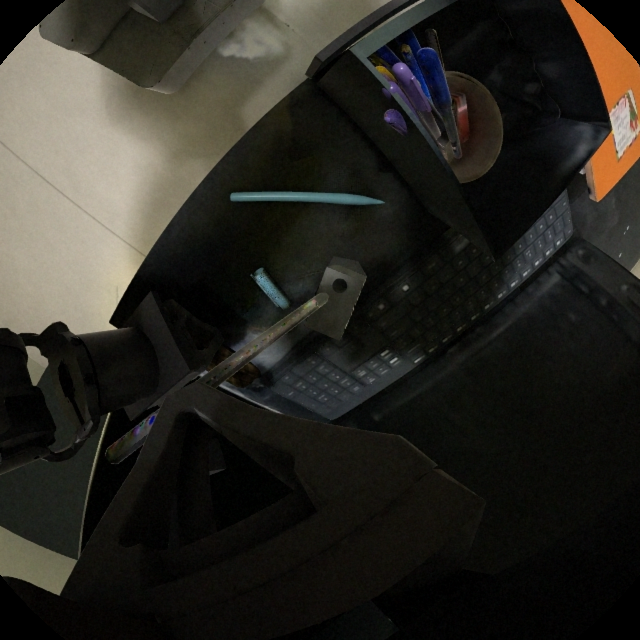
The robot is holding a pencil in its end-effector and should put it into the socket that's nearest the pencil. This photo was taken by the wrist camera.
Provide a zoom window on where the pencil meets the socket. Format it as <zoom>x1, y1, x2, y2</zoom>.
<zoom>280, 250, 380, 350</zoom>
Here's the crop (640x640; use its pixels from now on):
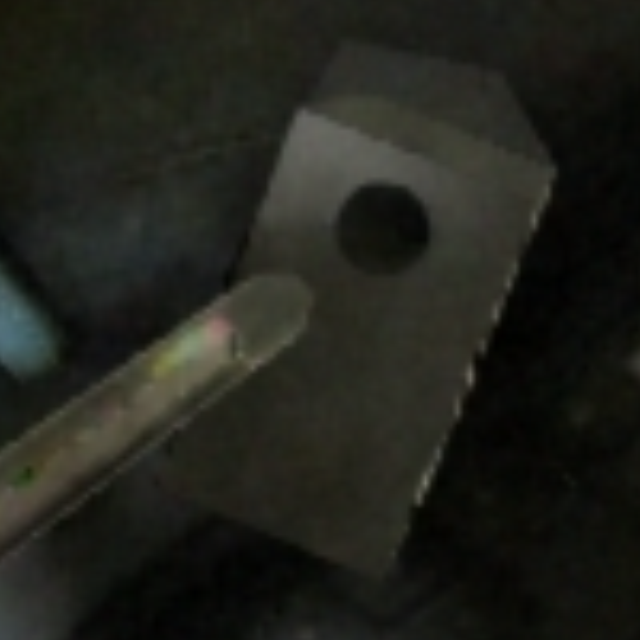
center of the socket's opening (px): (382, 229)
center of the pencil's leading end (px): (289, 296)
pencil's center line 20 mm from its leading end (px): (166, 385)
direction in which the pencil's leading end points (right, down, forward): [0.52, -0.43, 0.74]
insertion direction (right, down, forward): [0.20, -0.22, 0.96]

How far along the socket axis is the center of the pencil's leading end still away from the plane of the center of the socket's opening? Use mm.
Hard to tell from nearly end-on: probably 19 to 40 mm. A look from the side would help.
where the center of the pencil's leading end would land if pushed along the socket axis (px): (348, 252)

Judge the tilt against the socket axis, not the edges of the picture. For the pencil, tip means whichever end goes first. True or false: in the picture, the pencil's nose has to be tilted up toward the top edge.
False

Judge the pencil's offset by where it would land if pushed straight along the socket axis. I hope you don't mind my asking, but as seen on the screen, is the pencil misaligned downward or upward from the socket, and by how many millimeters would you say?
Downward, 2.7 mm

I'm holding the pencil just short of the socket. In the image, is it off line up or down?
down
